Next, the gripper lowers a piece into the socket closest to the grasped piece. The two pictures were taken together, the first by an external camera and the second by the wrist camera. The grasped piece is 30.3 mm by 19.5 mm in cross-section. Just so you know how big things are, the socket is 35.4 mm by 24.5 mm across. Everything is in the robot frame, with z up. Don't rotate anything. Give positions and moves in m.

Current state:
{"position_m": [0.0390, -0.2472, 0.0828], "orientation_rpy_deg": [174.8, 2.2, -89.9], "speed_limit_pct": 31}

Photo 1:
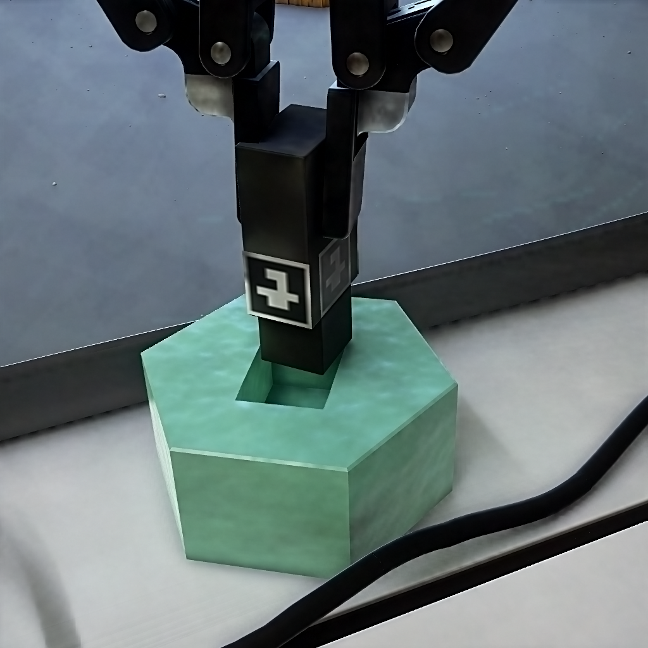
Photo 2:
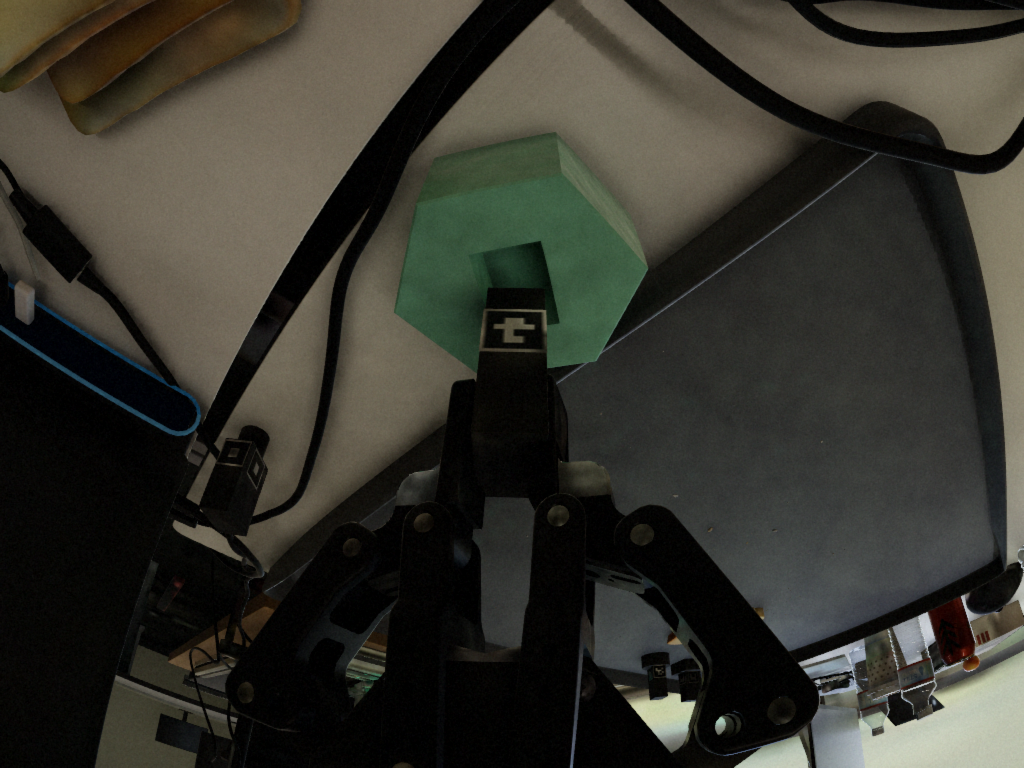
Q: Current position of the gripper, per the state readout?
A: [0.0390, -0.2472, 0.0828]
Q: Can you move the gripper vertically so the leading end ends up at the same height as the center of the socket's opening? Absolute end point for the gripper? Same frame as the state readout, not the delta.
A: [0.0390, -0.2472, 0.0823]
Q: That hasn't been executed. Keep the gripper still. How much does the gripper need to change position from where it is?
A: [0.0000, 0.0000, 0.0000]
